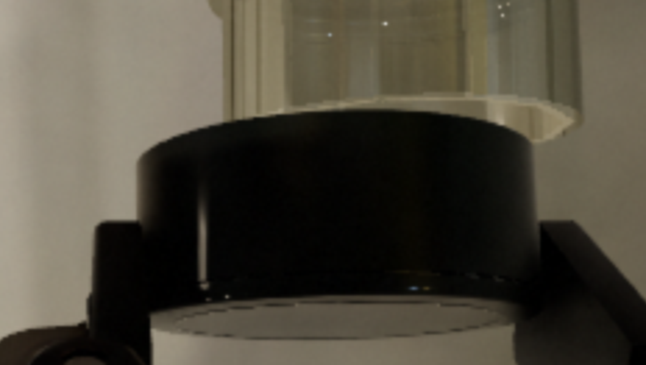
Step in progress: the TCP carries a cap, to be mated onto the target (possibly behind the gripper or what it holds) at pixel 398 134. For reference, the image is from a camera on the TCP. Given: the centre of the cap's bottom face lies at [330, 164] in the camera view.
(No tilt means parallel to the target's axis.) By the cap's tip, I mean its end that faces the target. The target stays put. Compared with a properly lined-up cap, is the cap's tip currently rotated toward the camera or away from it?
The tip is rotated 4.1° away from the camera.
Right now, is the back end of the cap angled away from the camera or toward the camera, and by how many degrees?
Toward the camera, 4.1 degrees
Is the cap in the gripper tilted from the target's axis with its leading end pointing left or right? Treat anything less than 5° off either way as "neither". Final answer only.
neither
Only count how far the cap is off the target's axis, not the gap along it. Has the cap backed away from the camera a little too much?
No
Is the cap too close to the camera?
Yes.
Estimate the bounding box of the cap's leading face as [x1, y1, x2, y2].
[135, 108, 533, 204]
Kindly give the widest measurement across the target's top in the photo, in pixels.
340
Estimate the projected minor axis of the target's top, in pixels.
64
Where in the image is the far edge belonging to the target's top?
[395, 162]
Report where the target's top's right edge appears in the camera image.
[573, 126]
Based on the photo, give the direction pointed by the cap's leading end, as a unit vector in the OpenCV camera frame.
[-0.01, -0.99, 0.17]
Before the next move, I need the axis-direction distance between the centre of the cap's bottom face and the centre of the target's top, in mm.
5.5
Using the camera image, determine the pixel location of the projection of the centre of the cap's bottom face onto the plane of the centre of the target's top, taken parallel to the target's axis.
[329, 124]
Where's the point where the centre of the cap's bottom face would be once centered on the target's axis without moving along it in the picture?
[399, 171]
